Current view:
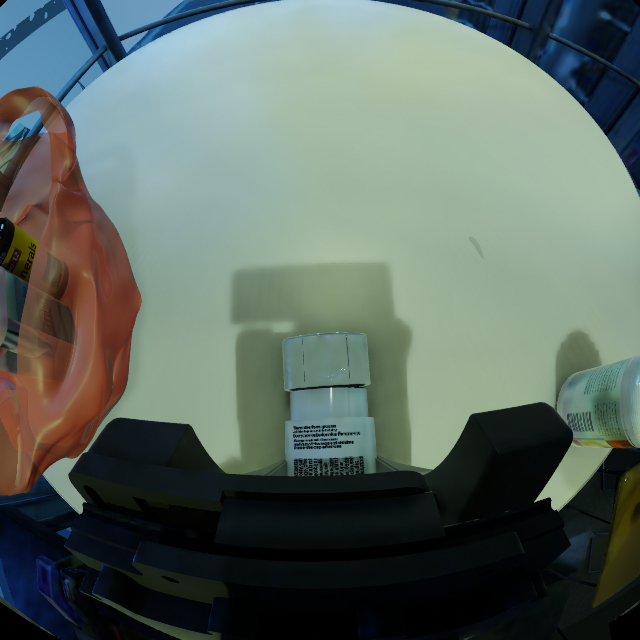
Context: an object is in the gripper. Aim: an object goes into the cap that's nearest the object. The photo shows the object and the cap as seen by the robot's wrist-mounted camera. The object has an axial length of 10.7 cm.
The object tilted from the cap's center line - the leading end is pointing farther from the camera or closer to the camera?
farther
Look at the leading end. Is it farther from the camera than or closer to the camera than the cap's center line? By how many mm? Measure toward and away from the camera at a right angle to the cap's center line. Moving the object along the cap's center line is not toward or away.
Hard to tell from this view: probably between 24.0 mm closer and 5.0 mm farther. A closer look or another angle would help.
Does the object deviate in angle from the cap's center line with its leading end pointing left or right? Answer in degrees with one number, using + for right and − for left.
1
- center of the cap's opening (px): (327,387)
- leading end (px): (328,393)
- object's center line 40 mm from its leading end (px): (331,468)
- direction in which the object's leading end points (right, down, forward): [-0.03, -0.90, 0.43]
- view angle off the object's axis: 78°
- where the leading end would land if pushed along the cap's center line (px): (328,387)
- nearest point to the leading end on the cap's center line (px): (328,393)
